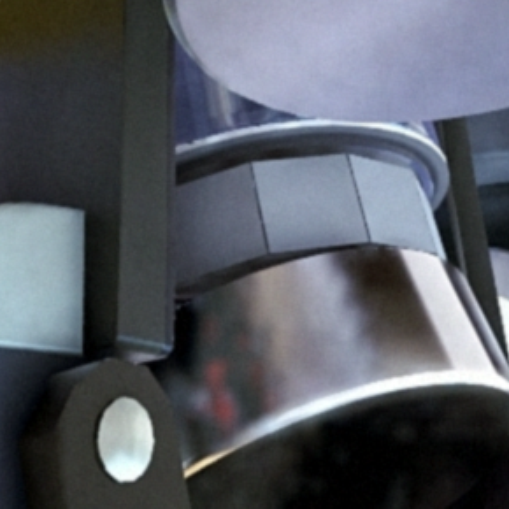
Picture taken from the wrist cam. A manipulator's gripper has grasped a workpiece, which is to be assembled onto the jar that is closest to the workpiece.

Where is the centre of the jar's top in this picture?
(275, 322)

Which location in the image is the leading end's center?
(269, 375)

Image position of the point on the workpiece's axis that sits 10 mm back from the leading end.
(303, 480)

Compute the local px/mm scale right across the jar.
9.9

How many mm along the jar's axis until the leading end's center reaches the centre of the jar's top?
5 mm

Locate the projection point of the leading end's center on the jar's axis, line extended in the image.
(285, 371)

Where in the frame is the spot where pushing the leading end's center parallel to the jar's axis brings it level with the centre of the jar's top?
(259, 327)

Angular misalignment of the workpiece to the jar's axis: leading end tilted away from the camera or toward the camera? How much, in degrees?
Away, 7.0 degrees

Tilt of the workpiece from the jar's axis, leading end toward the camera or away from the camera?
Away

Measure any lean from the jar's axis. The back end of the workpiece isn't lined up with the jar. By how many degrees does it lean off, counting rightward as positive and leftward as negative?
+7.7°

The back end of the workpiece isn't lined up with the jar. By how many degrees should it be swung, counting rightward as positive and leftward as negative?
-7.7°
